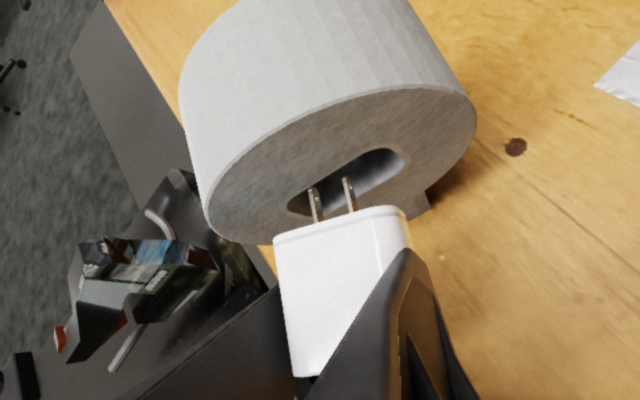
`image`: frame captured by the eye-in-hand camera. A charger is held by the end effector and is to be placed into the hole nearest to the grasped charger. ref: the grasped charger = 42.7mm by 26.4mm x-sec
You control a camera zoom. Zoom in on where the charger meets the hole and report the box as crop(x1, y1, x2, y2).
crop(230, 80, 550, 400)
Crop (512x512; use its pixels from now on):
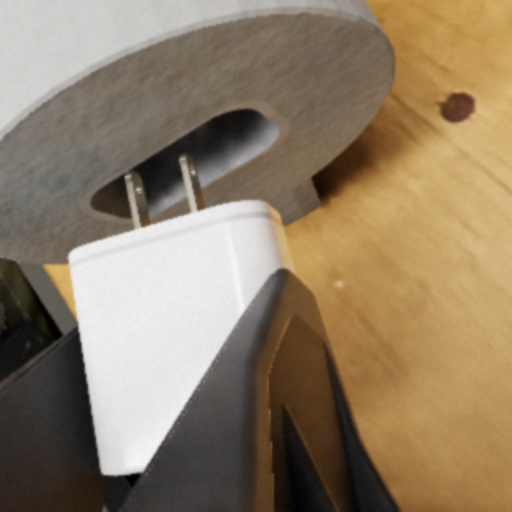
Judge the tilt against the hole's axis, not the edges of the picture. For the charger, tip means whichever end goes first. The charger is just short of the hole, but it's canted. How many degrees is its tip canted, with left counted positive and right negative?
-9°
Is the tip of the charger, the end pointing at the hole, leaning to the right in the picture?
Yes
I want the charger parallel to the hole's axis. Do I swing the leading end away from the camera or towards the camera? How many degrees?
5 degrees away
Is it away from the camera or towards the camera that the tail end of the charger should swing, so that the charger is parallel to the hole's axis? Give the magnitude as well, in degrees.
5 degrees towards
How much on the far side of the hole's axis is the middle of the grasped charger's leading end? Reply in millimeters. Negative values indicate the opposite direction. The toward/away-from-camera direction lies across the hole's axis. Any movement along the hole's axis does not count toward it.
-11.1
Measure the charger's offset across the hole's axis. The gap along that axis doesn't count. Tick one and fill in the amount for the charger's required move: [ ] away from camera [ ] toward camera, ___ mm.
Away from camera, 11.1 mm
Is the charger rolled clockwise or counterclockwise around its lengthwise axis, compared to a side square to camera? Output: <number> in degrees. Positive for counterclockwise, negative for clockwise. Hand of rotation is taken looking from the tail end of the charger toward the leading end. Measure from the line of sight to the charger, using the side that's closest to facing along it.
19
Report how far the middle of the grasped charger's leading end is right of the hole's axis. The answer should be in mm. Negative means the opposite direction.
-4.8
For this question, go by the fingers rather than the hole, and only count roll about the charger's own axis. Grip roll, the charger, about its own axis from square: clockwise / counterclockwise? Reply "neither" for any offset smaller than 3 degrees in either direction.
clockwise
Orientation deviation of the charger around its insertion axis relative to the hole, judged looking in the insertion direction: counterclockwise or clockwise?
clockwise
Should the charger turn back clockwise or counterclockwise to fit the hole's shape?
counterclockwise
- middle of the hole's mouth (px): (184,169)
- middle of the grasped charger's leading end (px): (158,163)
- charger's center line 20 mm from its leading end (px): (177,253)
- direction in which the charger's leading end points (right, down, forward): [-0.18, -0.94, 0.30]
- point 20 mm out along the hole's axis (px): (216,247)
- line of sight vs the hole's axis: 66 degrees
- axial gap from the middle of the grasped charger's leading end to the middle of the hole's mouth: 1.3 mm
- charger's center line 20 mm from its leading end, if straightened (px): (191,246)
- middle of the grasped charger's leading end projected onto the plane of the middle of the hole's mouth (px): (156,158)
